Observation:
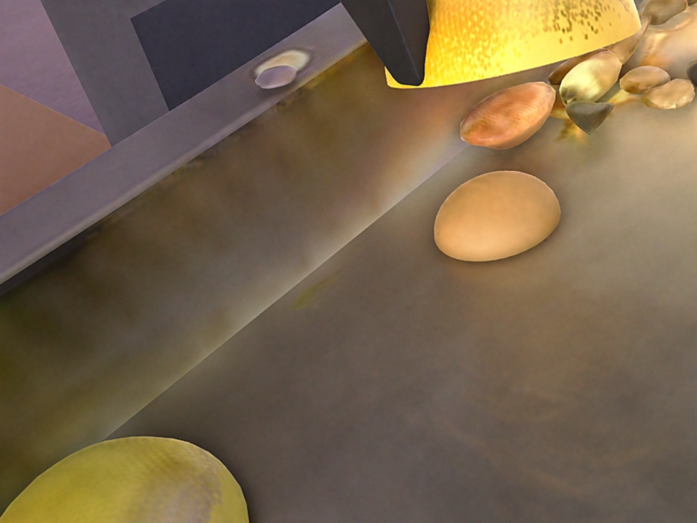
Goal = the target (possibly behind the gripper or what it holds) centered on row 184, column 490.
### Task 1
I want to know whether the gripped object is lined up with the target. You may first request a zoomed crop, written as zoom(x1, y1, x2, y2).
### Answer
zoom(267, 0, 697, 430)
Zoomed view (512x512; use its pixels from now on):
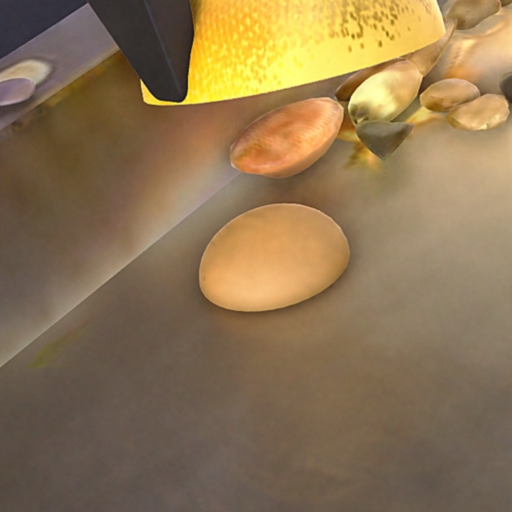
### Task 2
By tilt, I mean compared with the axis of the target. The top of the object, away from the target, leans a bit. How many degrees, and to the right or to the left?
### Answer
2° to the left
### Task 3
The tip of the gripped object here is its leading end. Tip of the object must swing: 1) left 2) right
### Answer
1
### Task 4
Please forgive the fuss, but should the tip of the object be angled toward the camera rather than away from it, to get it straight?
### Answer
No
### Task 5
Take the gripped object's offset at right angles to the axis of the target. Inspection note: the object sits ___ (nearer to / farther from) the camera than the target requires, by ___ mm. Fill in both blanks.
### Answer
Farther from, 2.2 mm
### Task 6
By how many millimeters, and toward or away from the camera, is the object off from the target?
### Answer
2.2 mm away from the camera.
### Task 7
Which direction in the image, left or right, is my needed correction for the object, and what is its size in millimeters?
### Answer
Left, 8.2 mm
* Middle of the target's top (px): (265, 220)
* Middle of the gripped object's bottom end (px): (283, 68)
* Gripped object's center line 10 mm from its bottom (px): (273, 14)
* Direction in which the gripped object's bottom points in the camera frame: [0.25, 0.92, 0.30]
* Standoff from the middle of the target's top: 32.1 mm
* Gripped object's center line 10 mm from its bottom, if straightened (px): (276, 18)
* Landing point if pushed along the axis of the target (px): (304, 207)
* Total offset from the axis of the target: 8.5 mm
